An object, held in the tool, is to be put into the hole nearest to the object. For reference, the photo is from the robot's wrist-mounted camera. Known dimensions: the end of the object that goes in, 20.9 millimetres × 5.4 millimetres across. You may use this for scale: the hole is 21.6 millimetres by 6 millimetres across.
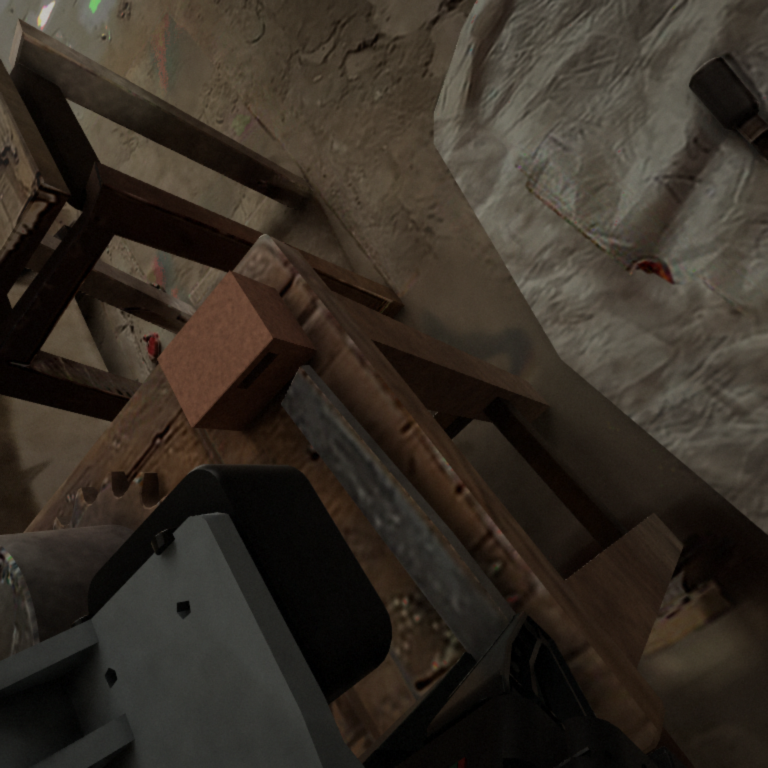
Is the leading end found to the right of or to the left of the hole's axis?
Right

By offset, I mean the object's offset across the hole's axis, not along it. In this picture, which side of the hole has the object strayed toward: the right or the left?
It has strayed toward the right.

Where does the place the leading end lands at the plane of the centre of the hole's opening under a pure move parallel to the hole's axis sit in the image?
(277, 357)

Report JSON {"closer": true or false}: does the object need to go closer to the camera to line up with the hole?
{"closer": false}

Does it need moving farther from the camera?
Yes.

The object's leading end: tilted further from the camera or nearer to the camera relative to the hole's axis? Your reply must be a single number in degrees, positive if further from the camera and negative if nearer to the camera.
-1

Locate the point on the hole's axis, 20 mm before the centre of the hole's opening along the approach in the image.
(279, 407)

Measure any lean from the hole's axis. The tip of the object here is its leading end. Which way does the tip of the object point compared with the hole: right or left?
Left

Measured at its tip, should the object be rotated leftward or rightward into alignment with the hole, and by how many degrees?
Rightward, 6°

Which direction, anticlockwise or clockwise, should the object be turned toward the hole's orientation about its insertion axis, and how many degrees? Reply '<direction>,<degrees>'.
clockwise,14

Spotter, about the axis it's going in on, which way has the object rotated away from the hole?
Counterclockwise

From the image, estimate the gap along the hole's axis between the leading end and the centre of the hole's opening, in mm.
14.5 mm

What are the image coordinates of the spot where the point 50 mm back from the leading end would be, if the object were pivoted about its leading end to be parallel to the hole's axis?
(357, 483)

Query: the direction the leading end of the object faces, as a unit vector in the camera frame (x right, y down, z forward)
[-0.61, -0.69, 0.38]

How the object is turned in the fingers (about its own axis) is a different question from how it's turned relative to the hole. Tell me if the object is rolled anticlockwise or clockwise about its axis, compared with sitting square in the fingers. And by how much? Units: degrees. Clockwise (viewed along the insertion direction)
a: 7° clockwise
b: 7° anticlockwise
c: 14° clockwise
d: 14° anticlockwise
d

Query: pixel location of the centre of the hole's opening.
(257, 371)

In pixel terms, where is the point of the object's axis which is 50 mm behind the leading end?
(368, 476)

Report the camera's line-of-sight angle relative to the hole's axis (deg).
57°

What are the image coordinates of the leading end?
(293, 382)
